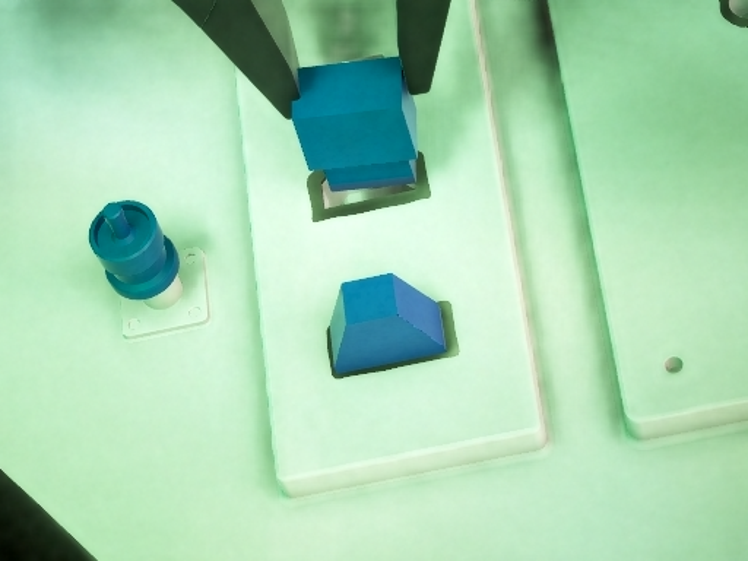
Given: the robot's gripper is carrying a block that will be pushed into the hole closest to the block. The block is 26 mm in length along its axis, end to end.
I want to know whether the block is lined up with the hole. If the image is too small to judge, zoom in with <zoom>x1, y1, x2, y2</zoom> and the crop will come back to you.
<zoom>260, 50, 460, 250</zoom>
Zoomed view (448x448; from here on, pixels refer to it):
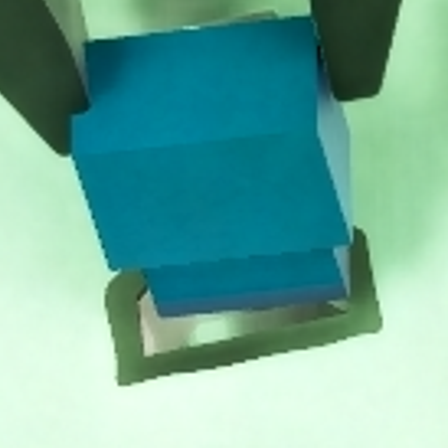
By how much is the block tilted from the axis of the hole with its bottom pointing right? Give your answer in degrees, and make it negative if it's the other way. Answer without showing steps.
-2
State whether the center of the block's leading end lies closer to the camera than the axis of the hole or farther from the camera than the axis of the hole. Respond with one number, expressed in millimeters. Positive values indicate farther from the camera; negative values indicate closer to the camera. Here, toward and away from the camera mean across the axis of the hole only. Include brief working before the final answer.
Bottom at (253, 272), hole at (239, 287)
Gap along the axis ≈ 2.4 mm
Pushed straight in, it lands at (259, 287)
Its miss has a component of 6.3 px closer to the camera
Scale that way ≈ 9.39 px/mm
Offset = 6.3 / 9.39 = 0.7 mm
Answer: -0.7
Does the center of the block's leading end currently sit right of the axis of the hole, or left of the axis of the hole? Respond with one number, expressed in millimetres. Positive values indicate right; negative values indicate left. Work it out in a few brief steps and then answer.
Bottom at (253, 272), hole at (239, 287)
Gap along the axis ≈ 2.4 mm
Pushed straight in, it lands at (259, 287)
Its miss has a component of 18.5 px right
Scale that way ≈ 11.42 px/mm
Offset = 18.5 / 11.42 = 1.6 mm
Answer: 1.6
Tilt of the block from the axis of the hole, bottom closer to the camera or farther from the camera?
Closer
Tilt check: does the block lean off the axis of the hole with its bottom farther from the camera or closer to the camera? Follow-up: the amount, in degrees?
3° closer
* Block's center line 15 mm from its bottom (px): (220, 168)
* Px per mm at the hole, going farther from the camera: 9.4
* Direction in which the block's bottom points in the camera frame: [0.19, 0.56, 0.81]
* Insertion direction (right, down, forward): [0.20, 0.50, 0.84]
